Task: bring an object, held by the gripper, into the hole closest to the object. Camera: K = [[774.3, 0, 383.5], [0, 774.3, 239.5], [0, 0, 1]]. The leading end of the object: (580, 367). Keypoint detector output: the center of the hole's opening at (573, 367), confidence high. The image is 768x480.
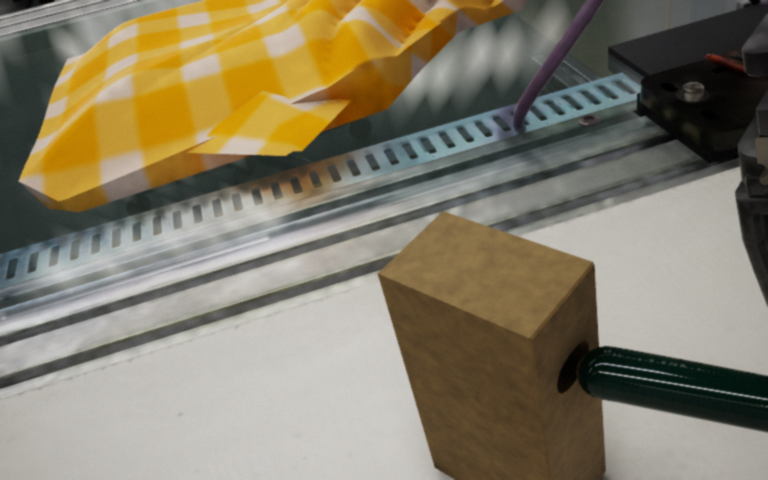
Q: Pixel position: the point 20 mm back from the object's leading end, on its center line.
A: (660, 383)
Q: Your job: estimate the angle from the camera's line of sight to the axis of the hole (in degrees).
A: 69.0
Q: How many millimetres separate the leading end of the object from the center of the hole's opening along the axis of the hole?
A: 1.7 mm
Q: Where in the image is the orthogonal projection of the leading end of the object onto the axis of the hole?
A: (579, 369)
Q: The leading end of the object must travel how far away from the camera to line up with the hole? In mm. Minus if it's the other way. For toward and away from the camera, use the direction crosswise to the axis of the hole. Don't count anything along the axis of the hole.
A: -0.2
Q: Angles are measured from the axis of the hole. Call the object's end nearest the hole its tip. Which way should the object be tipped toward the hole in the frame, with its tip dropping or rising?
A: rising
